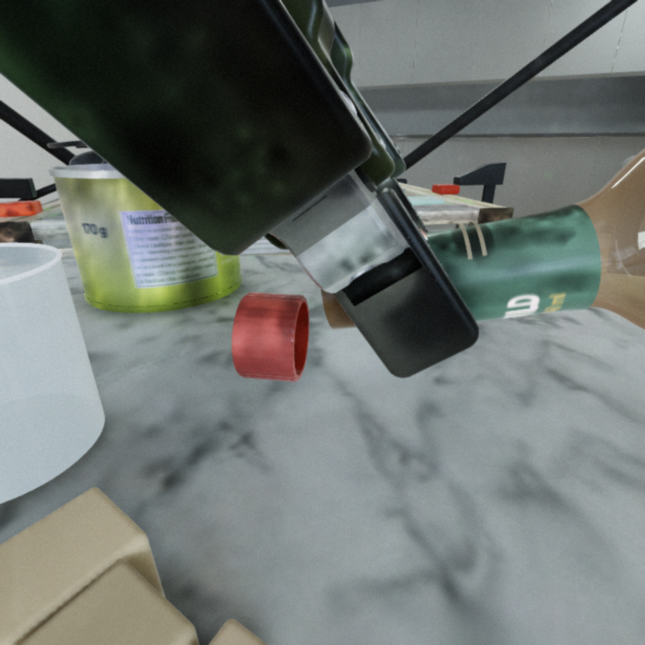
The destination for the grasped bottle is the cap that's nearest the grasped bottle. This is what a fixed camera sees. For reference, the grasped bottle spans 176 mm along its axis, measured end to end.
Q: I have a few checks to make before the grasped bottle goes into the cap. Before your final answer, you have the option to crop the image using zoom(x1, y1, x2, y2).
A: zoom(230, 100, 610, 480)
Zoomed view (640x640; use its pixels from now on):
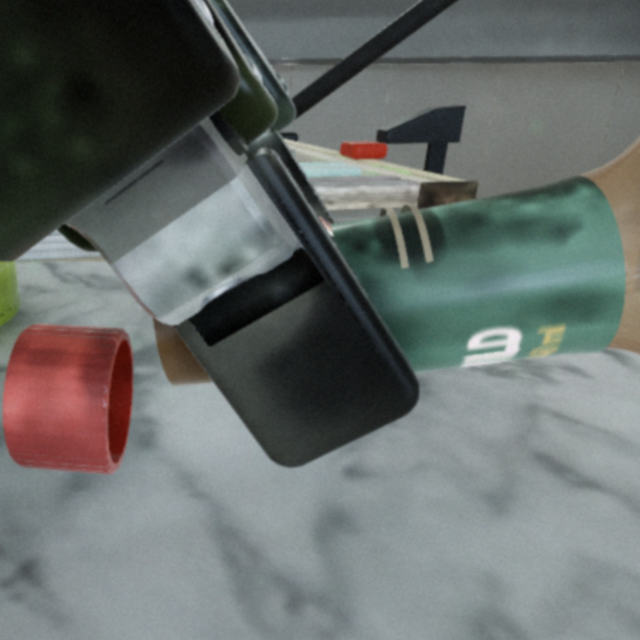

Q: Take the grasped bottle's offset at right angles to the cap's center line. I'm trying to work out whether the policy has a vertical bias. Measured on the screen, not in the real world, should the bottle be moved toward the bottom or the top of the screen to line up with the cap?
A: Bottom

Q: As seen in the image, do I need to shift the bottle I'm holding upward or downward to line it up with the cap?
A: downward

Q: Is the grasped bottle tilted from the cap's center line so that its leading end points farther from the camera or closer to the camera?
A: farther

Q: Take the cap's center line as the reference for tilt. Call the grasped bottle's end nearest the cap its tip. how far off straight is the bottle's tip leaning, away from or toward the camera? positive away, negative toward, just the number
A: +5°

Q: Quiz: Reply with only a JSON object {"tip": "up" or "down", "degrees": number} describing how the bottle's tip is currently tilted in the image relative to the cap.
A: {"tip": "down", "degrees": 11}

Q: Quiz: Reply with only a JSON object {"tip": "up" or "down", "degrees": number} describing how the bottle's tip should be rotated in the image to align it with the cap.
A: {"tip": "up", "degrees": 11}
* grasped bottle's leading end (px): (166, 327)
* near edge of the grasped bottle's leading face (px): (152, 323)
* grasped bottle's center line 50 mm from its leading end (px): (511, 274)
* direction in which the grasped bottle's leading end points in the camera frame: [-0.96, 0.13, 0.23]
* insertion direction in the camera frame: [-0.99, -0.06, 0.14]
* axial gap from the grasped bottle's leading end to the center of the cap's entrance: 0.7 cm
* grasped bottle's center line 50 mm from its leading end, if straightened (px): (503, 343)
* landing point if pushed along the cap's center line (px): (122, 324)
